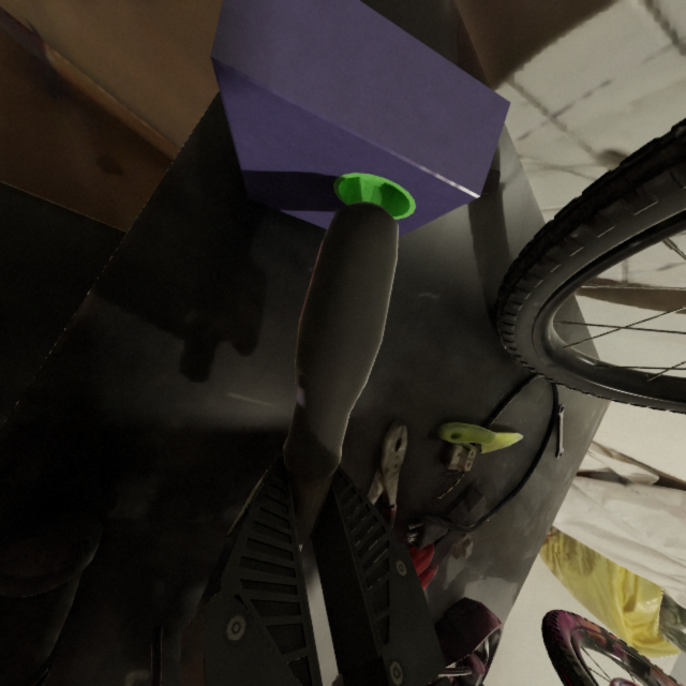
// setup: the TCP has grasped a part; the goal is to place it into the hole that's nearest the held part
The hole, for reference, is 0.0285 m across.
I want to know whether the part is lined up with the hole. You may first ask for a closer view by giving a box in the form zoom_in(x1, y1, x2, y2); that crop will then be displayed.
zoom_in(150, 110, 490, 450)
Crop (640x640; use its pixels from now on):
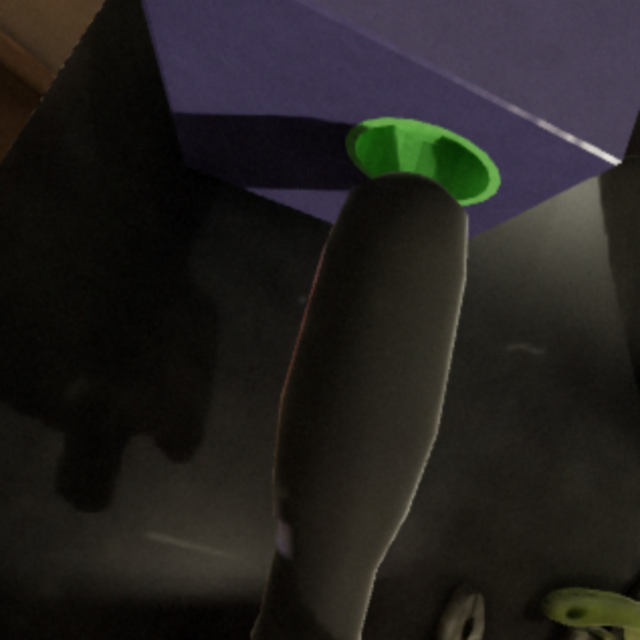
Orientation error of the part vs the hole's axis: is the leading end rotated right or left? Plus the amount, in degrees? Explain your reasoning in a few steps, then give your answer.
Leading end at (415, 187)
50 mm back along its center line: (352, 423)
If it were straight, that would be at (347, 421)
The difference has a component of 5.6 px right
At about 4.69 px/mm, that's 5.6 / 4.69 = 1.2 mm
Its tail end leans asin(1.2 / 50) = 1° that way, so its leading end points left
Answer: Left, 1 deg
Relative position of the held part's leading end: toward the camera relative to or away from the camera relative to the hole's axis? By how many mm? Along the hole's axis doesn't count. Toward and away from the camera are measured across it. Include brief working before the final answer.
Leading end at (415, 187), hole at (421, 167)
Gap along the axis ≈ 5.0 mm
Pushed straight in, it lands at (422, 162)
Its miss has a component of 5.1 px toward the camera
Scale that way ≈ 2.32 px/mm
Offset = 5.1 / 2.32 = 2.2 mm
Answer: Toward, 2.2 mm
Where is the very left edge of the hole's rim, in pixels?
(354, 146)
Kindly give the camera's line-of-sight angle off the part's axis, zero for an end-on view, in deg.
68 deg
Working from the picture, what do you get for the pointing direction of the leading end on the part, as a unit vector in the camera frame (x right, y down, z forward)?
[0.26, -0.96, -0.09]
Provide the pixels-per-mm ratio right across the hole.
4.8
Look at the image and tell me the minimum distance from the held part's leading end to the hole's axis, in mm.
2.2 mm
